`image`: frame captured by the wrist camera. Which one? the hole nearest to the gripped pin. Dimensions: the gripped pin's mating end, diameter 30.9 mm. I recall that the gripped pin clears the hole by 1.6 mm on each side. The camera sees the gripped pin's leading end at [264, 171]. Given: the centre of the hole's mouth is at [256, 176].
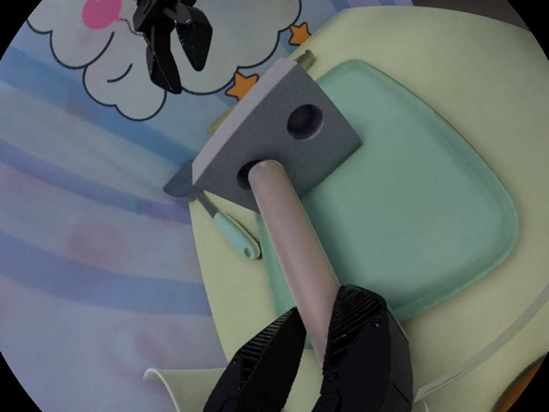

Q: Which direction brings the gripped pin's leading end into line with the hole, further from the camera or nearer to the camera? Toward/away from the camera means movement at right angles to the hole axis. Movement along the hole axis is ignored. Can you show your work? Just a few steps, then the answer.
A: Leading end at [264, 171], hole at [256, 176]
Gap along the axis ≈ 4.0 mm
Pushed straight in, it lands at [263, 169]
Its miss has a component of 3.3 px nearer to the camera
Scale that way ≈ 0.9 px/mm
Offset = 3.3 / 0.9 = 3.7 mm
Answer: Further

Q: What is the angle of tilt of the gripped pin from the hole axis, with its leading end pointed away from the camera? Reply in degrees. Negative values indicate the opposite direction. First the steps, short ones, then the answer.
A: If it were straight, the gripped pin would be seen about 39° from end-on
It's seen about 51° from end-on
Its back end leans 51 - 39 = 12° further from the camera, so its leading end points nearer to the camera
Answer: -12

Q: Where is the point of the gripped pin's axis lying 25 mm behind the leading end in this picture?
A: [274, 194]

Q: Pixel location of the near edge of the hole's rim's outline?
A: [249, 161]

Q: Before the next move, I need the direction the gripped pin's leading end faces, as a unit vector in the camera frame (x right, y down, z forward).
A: [-0.33, -0.80, 0.50]

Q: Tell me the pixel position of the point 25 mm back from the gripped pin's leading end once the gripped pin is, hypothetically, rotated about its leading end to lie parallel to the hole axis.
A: [274, 190]
